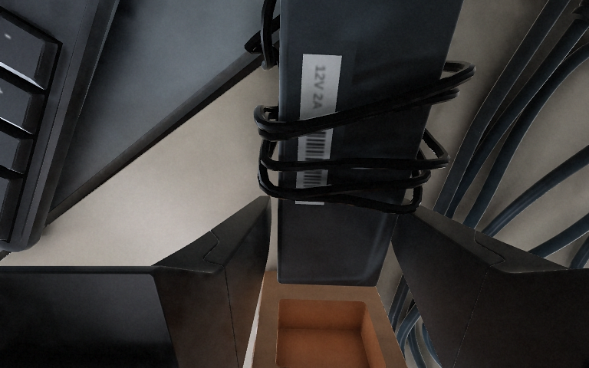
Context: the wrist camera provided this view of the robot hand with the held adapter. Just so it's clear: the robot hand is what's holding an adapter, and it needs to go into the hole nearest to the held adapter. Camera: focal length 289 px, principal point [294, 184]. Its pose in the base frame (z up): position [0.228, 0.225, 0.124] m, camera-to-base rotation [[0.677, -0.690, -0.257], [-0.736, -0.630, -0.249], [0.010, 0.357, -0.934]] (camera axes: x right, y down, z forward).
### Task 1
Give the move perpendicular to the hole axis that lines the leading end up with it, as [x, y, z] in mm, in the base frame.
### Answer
[1.4, -1.6, 11.1]
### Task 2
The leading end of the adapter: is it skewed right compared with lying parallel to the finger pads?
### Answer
No
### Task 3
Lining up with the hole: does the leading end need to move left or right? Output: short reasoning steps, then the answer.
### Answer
Leading end at [324, 256], hole at [326, 329]
Gap along the axis ≈ 27.4 mm
Pushed straight in, it lands at [318, 308]
Its miss has a component of 9.9 px left
Scale that way ≈ 2.4 px/mm
Offset = 9.9 / 2.4 = 4.1 mm
Final answer: Right
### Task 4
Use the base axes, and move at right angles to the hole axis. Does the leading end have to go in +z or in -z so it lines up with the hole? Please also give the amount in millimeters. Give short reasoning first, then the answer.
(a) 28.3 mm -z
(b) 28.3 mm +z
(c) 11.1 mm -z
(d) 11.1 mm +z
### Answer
Move right ≈ 4.1 mm, along [0.63, -0.76, 0.19]
Move away from the camera ≈ -10.5 mm, along [0.12, -0.14, -0.98]
z: 4.1 × 0.19 + -10.5 × -0.98 = 11.1 mm
Final answer: d
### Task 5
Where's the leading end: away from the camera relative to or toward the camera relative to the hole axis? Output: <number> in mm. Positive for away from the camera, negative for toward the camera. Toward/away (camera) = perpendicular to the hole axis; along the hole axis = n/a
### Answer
10.5
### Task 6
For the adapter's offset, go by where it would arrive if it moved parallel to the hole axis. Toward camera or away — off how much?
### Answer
10.5 mm away from the camera.
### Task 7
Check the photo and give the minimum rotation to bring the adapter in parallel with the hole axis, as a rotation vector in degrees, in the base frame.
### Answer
[-8, 9, -1]
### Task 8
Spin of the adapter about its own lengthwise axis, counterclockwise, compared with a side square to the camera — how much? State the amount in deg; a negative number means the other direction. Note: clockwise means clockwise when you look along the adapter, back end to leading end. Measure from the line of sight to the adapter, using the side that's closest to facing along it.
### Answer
10
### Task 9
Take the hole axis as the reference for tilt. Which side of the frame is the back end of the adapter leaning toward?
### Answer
Right
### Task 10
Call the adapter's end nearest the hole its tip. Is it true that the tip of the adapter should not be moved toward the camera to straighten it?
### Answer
No
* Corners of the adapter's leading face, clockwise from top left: [280, 229], [362, 232], [377, 289], [276, 286]
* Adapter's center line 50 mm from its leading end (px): [339, 144]
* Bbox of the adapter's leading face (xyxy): [276, 229, 377, 289]
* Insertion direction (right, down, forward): [-0.05, 0.93, 0.36]
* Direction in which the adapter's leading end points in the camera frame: [-0.04, 0.84, 0.54]
